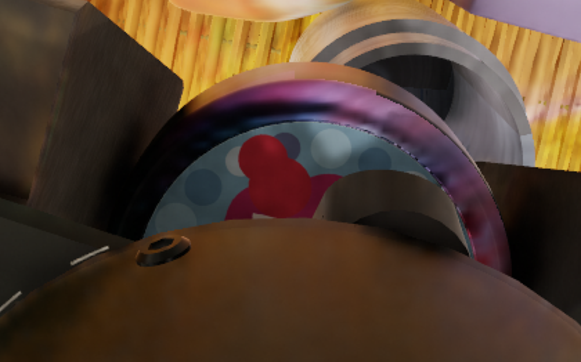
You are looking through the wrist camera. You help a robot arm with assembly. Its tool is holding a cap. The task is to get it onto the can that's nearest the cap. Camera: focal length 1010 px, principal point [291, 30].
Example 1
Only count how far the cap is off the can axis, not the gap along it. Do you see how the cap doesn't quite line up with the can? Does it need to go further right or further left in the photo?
It needs to go further right.
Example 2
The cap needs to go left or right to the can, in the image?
Right
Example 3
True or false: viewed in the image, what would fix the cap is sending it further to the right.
True
